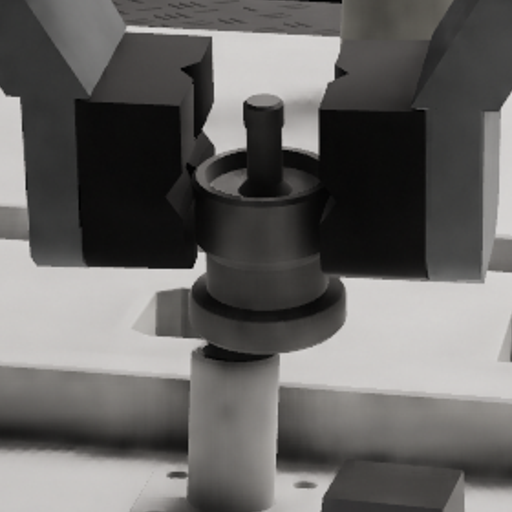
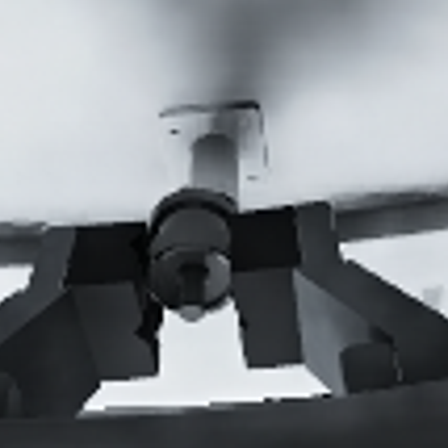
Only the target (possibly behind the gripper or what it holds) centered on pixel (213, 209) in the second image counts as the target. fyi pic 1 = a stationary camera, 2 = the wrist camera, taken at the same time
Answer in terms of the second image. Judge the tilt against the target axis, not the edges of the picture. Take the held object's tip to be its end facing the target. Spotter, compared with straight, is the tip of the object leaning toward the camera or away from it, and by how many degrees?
Away from the camera, 11°
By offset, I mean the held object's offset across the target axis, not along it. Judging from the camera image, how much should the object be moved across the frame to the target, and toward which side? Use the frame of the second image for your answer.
3 mm toward the right
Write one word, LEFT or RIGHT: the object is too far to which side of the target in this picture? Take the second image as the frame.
LEFT
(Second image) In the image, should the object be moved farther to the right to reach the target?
Yes
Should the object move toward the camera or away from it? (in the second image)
toward
